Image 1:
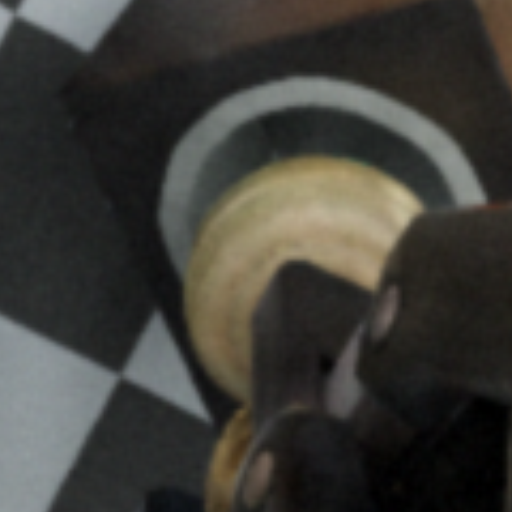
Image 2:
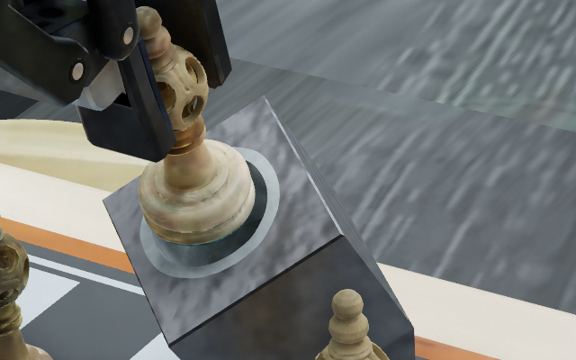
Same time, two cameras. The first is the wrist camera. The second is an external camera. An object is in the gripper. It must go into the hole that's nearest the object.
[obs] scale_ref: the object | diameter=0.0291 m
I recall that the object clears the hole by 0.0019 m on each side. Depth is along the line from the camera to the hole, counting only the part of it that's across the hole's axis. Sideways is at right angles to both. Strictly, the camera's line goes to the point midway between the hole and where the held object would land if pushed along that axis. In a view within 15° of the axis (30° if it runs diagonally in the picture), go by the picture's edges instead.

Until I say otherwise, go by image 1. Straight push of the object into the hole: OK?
No. Tilt the object's back end 11 degrees left and 11 degrees away from the camera, pivoting on its leading end. Move the object 0.1 cm towards the camera. Then slide it straight in.
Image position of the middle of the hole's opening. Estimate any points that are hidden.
(325, 230)
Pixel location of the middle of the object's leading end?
(316, 267)
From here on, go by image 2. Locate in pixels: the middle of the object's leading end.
(200, 204)
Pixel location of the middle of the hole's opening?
(209, 211)
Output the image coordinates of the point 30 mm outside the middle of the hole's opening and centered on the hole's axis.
(156, 148)
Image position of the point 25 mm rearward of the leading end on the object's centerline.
(180, 139)
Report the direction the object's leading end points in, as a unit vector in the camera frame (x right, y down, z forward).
[0.17, 0.66, 0.73]
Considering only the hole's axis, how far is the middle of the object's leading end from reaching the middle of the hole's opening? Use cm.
0.5 cm
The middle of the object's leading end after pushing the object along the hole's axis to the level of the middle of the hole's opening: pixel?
(209, 215)
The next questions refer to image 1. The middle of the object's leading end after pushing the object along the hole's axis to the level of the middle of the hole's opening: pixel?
(327, 242)
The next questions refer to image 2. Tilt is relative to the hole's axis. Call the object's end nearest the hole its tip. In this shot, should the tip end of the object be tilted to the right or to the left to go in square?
It should be tilted to the right.
